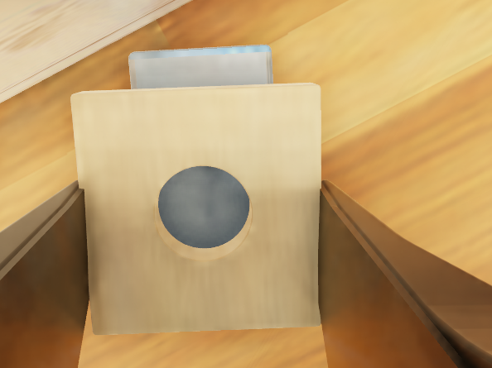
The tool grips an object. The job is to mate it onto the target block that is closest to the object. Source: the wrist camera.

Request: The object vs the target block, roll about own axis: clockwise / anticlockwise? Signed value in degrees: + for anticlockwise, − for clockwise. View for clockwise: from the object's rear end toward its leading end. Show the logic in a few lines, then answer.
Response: Across its leading end, its midline runs from (89,209) to (314,200)
Matched to the target block, that would run from (90,212) to (314,197)
So it's rolled about 2° clockwise
Answer: -2

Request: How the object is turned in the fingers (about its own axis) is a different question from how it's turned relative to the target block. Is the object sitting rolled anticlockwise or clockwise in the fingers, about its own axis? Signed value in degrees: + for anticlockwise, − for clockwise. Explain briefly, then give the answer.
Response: Across its leading end, its midline runs from (89,209) to (314,200)
Square in the fingers, that would run from (89,205) to (314,204)
So it's rolled about 2° anticlockwise
Answer: 2
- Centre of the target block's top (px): (209,194)
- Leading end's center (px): (203,204)
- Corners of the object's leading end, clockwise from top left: (79,89), (314,82), (315,309), (99,319)
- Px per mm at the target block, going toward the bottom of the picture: 4.6
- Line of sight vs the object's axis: 12°
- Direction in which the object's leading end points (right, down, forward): [-0.06, -0.24, 0.97]

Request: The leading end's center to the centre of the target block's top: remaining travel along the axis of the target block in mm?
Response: Hard to tell from nearly end-on: probably 10 to 25 mm. A side view would help.
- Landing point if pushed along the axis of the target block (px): (205,192)
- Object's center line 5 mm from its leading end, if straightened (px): (202,209)
